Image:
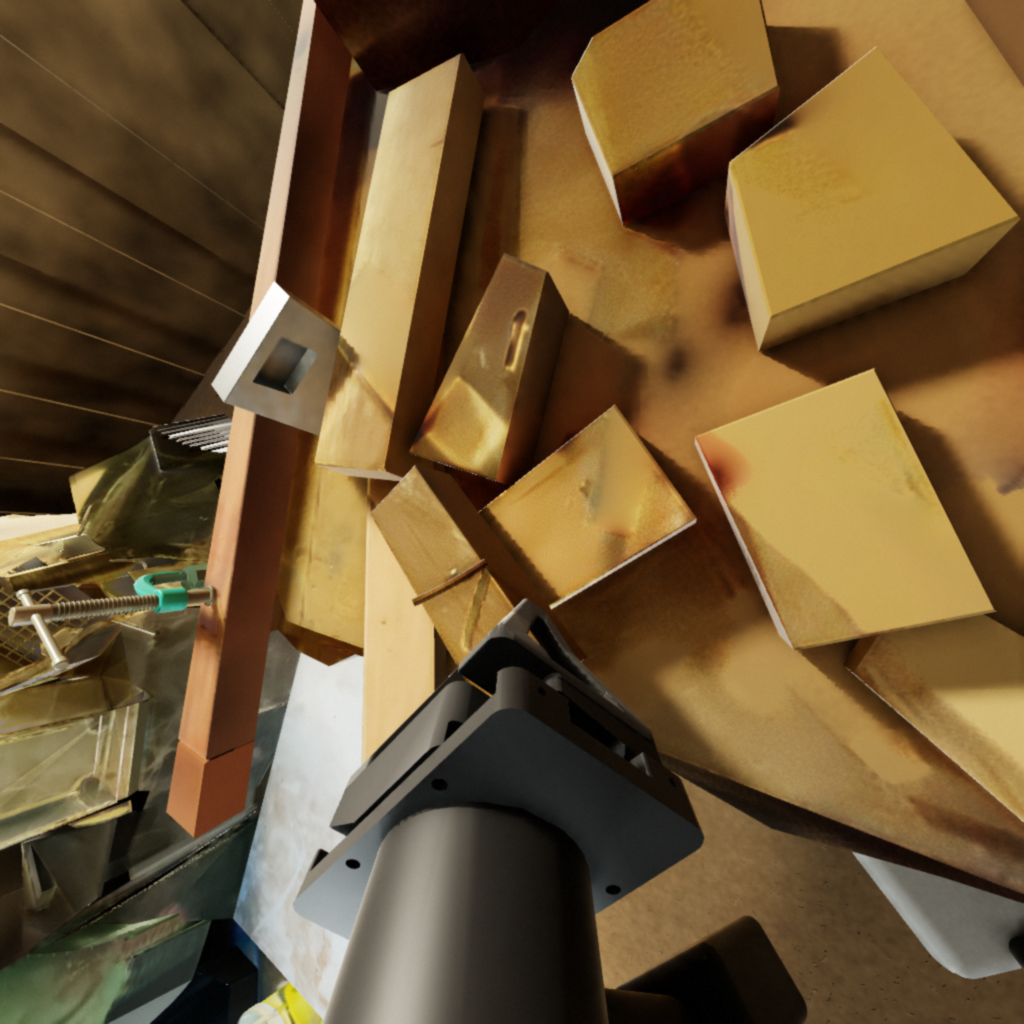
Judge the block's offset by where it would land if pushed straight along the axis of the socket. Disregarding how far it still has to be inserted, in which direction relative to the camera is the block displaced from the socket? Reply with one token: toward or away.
toward
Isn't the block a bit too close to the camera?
Yes
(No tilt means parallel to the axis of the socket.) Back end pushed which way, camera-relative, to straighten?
Away from the camera.
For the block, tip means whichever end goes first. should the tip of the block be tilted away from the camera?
no
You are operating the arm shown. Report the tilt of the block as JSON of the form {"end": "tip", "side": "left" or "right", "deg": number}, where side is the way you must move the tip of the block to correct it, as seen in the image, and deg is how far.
{"end": "tip", "side": "left", "deg": 8}
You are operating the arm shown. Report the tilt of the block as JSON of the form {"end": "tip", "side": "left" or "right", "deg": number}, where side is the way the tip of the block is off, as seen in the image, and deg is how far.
{"end": "tip", "side": "right", "deg": 8}
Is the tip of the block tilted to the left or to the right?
The tip is tilted to the right.
